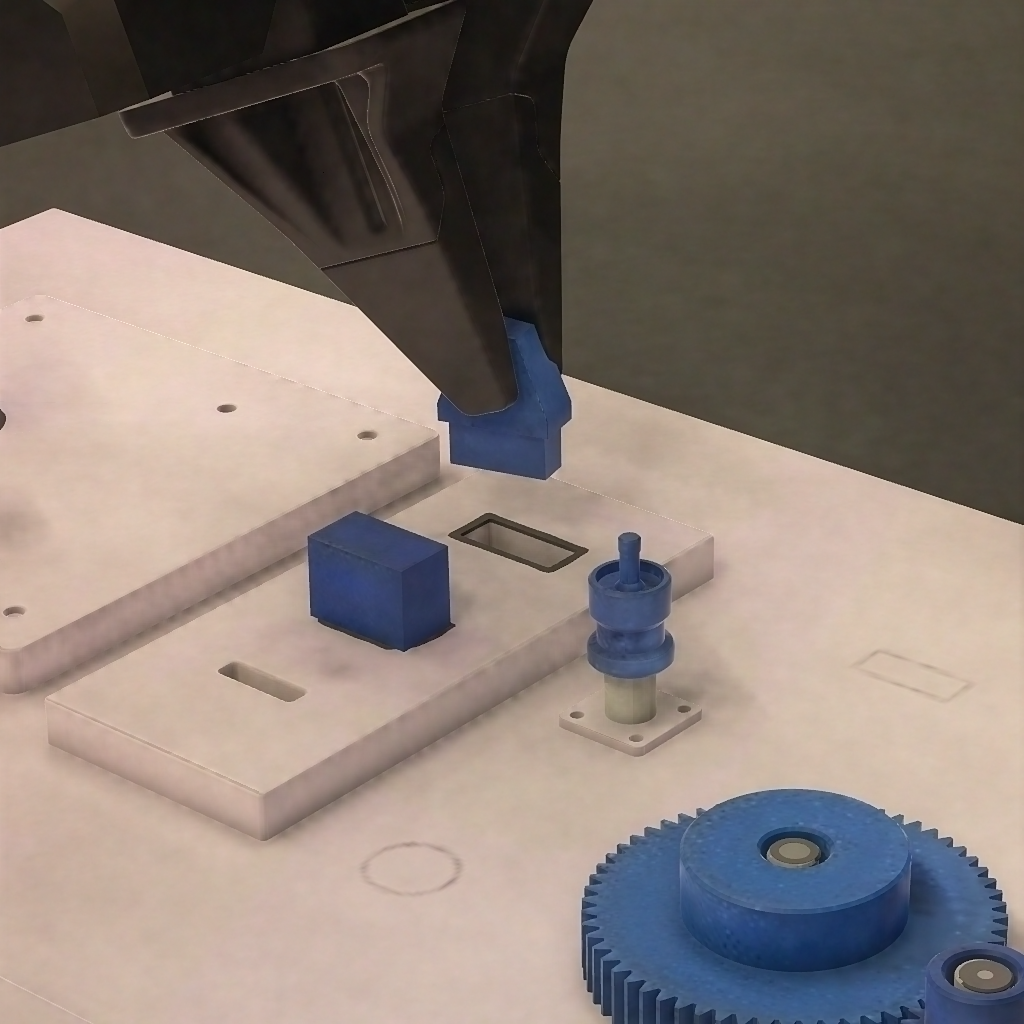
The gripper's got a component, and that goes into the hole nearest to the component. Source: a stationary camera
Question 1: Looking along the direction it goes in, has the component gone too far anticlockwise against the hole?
Yes

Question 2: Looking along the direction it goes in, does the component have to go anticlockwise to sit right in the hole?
No

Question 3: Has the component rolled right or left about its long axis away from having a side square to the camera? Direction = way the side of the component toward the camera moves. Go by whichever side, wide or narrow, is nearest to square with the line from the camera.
Left

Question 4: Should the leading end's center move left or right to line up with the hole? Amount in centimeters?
0.2 cm right

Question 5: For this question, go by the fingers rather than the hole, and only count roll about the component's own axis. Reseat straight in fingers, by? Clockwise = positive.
+11°

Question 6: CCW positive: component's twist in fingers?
+11°

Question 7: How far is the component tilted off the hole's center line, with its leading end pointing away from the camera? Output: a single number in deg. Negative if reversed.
-1

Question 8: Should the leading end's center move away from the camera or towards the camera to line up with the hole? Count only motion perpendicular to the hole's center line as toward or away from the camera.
Towards

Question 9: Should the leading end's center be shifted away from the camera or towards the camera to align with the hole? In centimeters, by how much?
0.2 cm towards
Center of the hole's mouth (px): (518, 542)
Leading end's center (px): (505, 464)
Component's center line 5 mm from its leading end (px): (505, 438)
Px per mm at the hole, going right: 5.7
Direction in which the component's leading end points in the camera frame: [0.02, 0.90, 0.43]
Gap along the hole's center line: 1.4 cm
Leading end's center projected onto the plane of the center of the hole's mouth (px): (507, 537)
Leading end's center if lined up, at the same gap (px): (517, 469)
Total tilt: 1°
